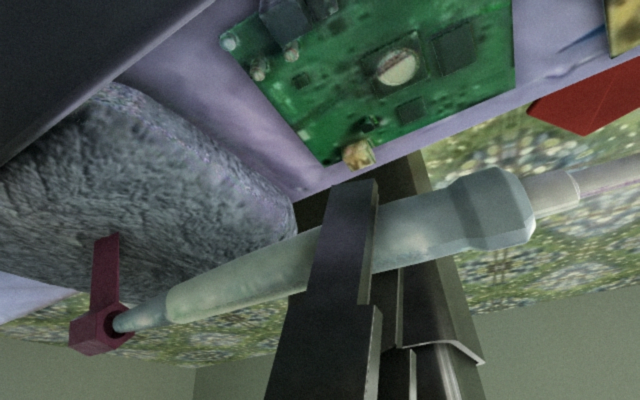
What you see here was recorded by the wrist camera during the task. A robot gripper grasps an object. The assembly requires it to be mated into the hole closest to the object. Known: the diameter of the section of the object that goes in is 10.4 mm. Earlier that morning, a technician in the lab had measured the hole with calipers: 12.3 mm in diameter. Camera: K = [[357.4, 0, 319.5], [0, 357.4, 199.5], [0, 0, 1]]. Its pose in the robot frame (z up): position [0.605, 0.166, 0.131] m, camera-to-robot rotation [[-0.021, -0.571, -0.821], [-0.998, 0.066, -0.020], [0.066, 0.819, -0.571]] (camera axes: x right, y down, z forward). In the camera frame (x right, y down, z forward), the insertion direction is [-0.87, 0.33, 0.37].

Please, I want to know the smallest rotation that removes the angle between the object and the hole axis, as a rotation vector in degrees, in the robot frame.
[-2, -1, 4]
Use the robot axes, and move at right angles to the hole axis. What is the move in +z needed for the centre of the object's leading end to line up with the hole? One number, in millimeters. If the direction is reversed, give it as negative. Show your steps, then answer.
Move down in the image ≈ -0.2 mm, along [-0.41, -0.22, 0.89]
Move away from the camera ≈ -0.1 mm, along [-0.78, -0.42, -0.46]
z: -0.2 × 0.89 + -0.1 × -0.46 = -0.1 mm
Answer: -0.1
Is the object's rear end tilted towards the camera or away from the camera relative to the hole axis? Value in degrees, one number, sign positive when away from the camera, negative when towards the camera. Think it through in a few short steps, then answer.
Leading end at [120, 323]
50 mm back along its center line: [209, 296]
If it were straight, that would be at [203, 298]
The difference has a component of 7.1 px away from the camera
At about 1.82 px/mm, that's 7.1 / 1.82 = 3.9 mm
Its rear end leans asin(3.9 / 50) = 4° that way, so its leading end points towards the camera
Answer: +4
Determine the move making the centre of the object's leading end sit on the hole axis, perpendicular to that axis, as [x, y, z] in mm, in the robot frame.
[0.1, 0.1, -0.1]
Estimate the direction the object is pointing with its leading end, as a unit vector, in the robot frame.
[-0.41, 0.91, 0.04]
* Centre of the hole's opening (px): [116, 324]
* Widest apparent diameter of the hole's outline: 29 px
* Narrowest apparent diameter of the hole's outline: 26 px
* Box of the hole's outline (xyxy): [103, 310, 129, 338]
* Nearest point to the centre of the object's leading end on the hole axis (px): [119, 323]
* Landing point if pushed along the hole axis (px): [117, 324]
